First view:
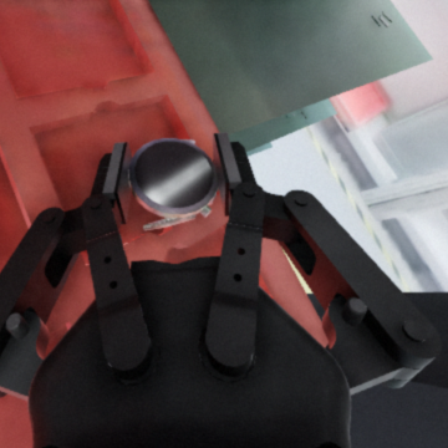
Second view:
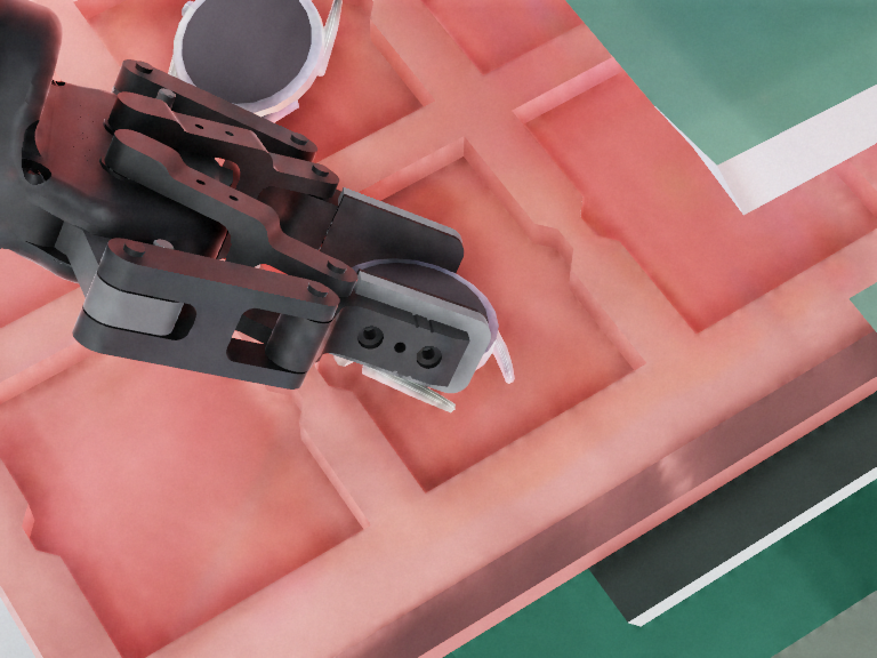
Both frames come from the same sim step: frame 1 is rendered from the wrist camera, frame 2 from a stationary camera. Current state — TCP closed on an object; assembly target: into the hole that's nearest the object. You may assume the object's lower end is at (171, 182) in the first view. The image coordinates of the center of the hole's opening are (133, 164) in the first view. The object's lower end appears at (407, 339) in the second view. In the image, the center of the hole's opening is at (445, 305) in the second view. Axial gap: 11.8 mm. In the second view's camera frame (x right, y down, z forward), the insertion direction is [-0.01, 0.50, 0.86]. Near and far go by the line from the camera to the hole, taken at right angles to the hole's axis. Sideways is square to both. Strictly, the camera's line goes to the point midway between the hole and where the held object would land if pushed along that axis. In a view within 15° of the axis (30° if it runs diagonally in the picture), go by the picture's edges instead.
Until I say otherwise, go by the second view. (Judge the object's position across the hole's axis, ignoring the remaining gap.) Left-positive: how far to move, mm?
-11 mm

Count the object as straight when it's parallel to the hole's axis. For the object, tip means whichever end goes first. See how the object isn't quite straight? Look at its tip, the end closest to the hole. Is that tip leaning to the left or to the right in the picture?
Left

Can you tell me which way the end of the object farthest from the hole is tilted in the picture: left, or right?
Right

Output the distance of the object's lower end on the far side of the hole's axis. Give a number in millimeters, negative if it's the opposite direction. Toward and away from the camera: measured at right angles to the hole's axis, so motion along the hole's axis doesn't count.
-18

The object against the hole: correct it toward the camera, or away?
away

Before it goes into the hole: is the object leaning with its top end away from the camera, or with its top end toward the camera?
away

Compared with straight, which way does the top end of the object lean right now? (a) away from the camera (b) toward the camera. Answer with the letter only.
a
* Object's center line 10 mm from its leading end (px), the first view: (173, 172)
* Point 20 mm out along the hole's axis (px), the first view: (149, 151)
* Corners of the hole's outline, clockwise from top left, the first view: (25, 119), (164, 88), (222, 200), (89, 275)
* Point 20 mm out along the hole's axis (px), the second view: (446, 267)
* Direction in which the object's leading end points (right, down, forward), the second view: [-0.20, 0.76, 0.61]
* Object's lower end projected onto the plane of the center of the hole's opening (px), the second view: (407, 360)
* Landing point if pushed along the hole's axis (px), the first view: (160, 188)
